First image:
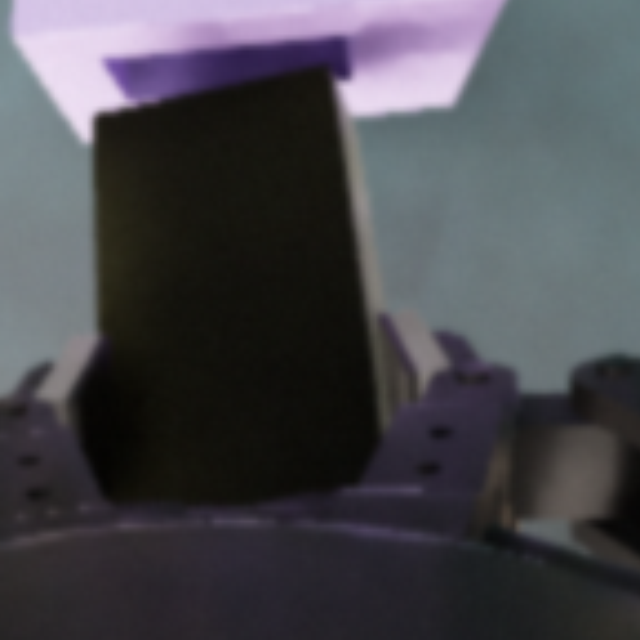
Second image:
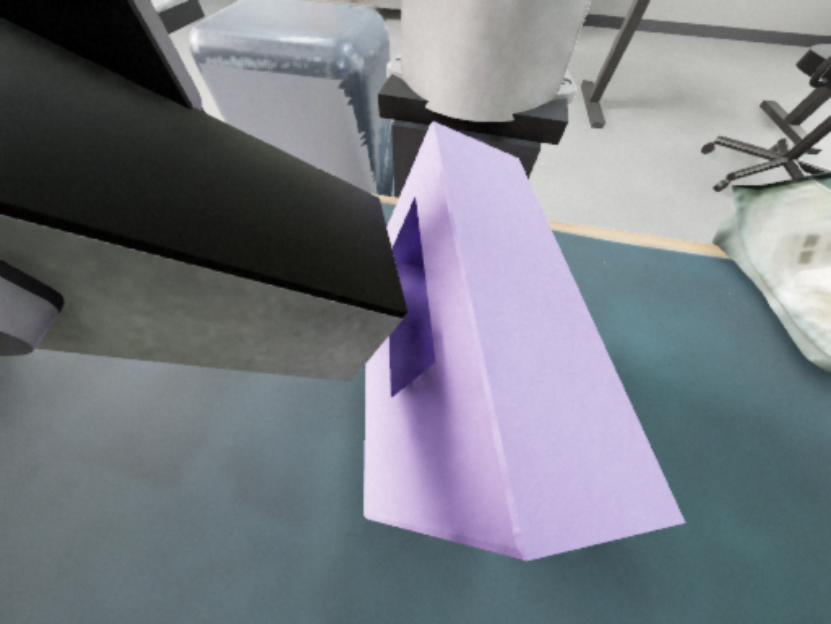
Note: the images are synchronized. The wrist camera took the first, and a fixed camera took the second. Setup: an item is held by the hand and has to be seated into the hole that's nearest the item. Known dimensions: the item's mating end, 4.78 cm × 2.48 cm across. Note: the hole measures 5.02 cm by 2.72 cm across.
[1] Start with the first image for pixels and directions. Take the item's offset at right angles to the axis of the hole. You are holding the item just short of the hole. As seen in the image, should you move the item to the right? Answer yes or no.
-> Yes
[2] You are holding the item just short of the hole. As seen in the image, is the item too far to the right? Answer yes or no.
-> No
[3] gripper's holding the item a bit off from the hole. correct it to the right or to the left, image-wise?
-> to the right
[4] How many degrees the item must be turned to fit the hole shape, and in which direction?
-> 14° clockwise
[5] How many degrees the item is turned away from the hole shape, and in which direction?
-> 14° counterclockwise
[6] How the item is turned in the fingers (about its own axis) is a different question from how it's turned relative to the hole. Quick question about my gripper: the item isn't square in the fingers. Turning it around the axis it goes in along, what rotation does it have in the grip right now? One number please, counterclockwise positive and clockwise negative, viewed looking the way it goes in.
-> 14°
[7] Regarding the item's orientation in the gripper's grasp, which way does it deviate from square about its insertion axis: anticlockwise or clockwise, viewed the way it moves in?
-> Anticlockwise
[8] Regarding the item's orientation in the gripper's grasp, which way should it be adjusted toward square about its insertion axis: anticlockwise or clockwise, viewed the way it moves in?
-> Clockwise
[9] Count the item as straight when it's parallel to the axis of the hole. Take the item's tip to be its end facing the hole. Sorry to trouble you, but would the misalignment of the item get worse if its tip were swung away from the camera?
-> Yes
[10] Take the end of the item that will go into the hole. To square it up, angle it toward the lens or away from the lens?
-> Toward the lens
